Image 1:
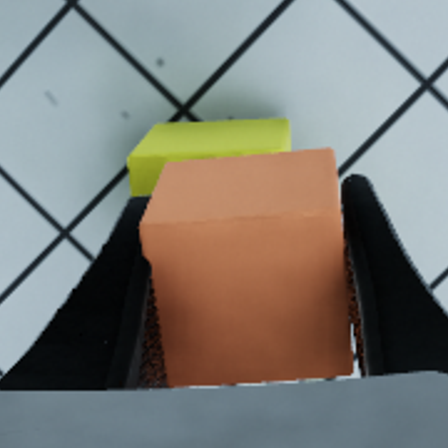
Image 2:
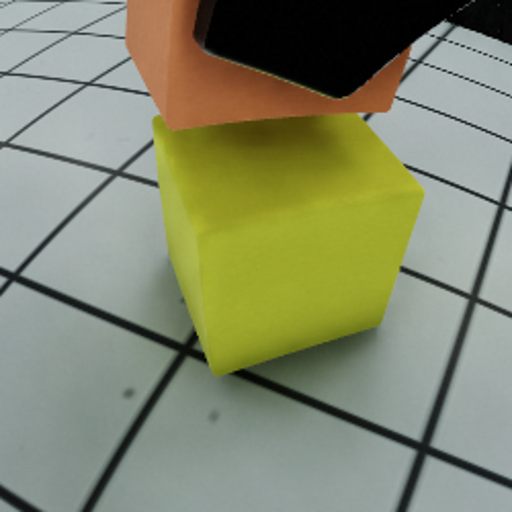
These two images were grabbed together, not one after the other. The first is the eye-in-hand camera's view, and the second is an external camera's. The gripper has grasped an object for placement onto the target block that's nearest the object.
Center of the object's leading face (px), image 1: [257, 229]
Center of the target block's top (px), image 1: [210, 229]
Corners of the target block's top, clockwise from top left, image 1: [125, 154], [284, 148], [293, 300], [139, 303]
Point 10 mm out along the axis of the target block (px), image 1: [204, 244]
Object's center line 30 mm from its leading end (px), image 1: [250, 296]
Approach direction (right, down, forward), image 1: [0.09, -0.09, 0.99]
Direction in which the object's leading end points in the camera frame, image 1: [0.07, -0.17, 0.98]
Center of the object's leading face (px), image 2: [247, 72]
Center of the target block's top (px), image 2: [279, 143]
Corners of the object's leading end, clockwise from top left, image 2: [124, 48], [299, 37], [392, 115], [167, 135]
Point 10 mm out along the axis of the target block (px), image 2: [285, 87]
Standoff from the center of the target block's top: 7.8 mm
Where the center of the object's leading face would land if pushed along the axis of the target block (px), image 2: [245, 113]
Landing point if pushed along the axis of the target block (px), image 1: [260, 218]
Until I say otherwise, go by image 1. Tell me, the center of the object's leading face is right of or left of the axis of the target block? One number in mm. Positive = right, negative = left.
9.6
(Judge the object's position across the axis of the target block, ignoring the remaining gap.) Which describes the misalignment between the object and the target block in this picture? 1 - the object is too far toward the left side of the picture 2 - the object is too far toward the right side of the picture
2
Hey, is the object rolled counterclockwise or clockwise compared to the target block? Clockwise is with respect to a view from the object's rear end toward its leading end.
Counterclockwise
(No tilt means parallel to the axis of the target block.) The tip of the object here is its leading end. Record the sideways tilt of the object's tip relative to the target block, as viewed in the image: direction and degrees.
Left, 3°
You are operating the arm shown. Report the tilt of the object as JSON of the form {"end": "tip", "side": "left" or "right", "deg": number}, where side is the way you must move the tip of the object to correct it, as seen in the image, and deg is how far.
{"end": "tip", "side": "right", "deg": 3}
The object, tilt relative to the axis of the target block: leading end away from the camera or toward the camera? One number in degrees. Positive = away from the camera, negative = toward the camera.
-4
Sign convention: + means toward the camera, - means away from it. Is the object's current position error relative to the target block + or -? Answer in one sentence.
The error is +.
